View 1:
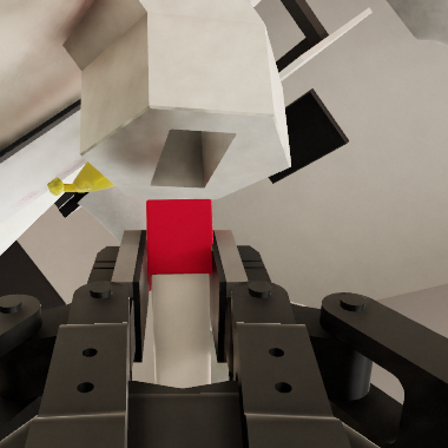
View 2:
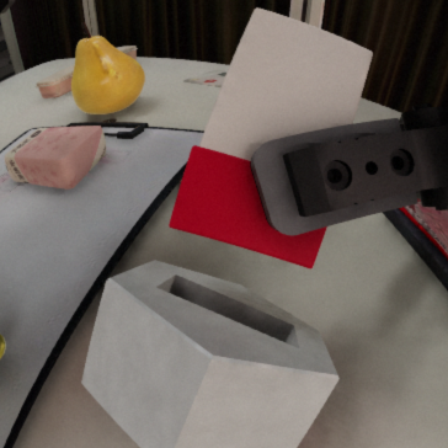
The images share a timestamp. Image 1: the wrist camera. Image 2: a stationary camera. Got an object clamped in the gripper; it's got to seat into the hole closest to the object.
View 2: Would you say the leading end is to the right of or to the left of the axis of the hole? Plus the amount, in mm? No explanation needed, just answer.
Left, 5 mm
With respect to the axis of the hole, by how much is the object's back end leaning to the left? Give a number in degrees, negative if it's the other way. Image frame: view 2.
6
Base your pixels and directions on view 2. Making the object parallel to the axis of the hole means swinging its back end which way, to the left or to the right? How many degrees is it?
Right, 6 degrees
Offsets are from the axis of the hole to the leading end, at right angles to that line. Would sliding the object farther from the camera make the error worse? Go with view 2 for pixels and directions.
Yes
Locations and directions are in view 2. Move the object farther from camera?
No
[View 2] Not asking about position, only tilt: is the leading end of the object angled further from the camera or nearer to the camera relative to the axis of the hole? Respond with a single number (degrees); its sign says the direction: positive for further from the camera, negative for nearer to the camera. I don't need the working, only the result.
1
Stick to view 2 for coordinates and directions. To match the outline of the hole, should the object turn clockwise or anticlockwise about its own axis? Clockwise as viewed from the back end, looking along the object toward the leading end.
Clockwise
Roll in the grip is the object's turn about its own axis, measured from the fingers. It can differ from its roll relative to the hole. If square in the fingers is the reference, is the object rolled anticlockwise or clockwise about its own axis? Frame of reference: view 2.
Clockwise
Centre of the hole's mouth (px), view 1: (189, 162)
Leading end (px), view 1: (175, 215)
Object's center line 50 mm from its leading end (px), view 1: (180, 385)
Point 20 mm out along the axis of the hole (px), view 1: (192, 222)
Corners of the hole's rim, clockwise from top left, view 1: (170, 128), (237, 133), (204, 188), (149, 185)
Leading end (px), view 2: (240, 243)
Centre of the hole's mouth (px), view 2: (231, 307)
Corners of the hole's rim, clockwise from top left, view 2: (155, 287), (176, 274), (294, 325), (299, 348)
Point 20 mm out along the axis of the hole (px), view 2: (262, 238)
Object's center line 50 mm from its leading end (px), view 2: (296, 74)
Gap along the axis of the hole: 16 mm
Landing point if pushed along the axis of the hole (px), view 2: (217, 297)
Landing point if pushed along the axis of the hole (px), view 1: (173, 168)
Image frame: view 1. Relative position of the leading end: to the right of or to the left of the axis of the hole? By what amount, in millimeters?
Left, 5 mm
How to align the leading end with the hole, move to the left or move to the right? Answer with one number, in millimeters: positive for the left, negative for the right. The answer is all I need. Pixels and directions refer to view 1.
-5
